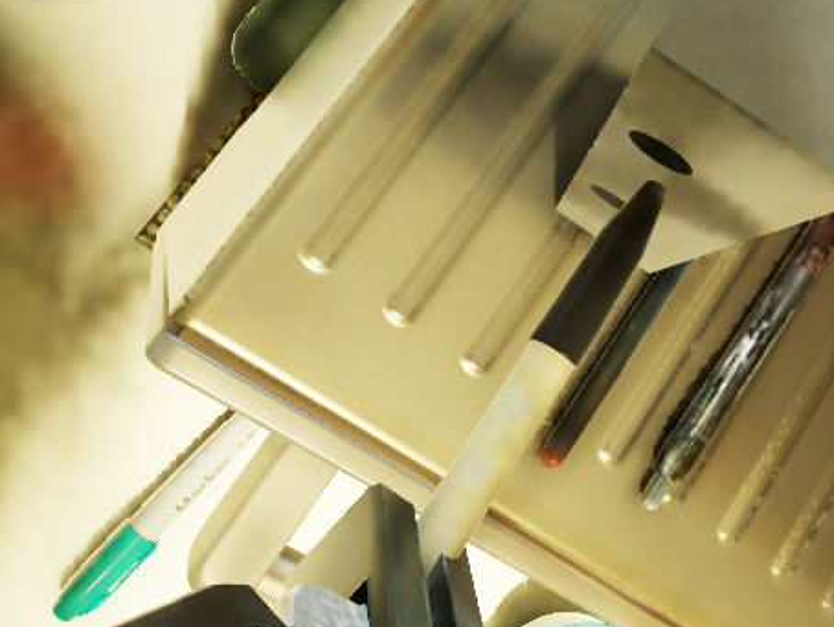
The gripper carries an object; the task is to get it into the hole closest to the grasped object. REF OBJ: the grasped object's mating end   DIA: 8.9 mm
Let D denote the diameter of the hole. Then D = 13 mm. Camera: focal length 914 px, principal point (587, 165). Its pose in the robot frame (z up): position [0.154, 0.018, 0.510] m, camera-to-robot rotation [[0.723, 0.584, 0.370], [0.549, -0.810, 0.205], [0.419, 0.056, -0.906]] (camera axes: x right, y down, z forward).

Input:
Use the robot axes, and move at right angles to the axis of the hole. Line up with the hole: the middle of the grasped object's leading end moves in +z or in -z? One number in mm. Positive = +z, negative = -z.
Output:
-0.8

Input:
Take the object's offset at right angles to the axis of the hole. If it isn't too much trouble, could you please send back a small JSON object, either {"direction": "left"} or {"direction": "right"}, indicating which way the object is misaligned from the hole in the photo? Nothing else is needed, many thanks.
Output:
{"direction": "right"}

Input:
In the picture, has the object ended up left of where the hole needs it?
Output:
No

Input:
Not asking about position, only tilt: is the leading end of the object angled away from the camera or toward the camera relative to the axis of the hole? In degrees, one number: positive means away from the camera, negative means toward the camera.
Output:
+10

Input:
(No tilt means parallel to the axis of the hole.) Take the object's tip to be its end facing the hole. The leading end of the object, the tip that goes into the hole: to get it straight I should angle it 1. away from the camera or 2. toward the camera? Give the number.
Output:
2

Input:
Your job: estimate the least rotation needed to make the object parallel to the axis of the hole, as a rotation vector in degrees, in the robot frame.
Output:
[9, 0, 3]

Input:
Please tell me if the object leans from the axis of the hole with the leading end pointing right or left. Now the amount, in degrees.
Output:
Left, 1°

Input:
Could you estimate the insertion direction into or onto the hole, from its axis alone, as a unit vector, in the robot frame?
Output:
[0.00, 1.00, 0.00]

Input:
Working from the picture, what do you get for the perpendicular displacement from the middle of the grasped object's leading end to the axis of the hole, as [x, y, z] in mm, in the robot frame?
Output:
[-2.6, 0.0, -0.8]

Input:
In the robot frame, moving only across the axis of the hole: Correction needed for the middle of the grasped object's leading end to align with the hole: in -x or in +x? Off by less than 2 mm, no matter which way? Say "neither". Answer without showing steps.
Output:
-x

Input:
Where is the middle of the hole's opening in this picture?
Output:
(660, 153)

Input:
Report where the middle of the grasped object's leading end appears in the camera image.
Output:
(657, 186)

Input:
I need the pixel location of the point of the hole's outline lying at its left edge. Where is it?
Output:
(628, 132)

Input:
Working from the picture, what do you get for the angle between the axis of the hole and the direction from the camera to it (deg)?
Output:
75°

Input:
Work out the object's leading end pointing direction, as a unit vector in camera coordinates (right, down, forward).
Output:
[0.52, -0.77, 0.37]

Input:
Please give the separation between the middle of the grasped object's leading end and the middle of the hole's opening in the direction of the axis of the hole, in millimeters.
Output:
5.1 mm

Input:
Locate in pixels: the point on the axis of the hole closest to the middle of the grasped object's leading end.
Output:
(644, 177)

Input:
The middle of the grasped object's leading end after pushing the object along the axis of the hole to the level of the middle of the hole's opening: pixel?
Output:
(673, 162)
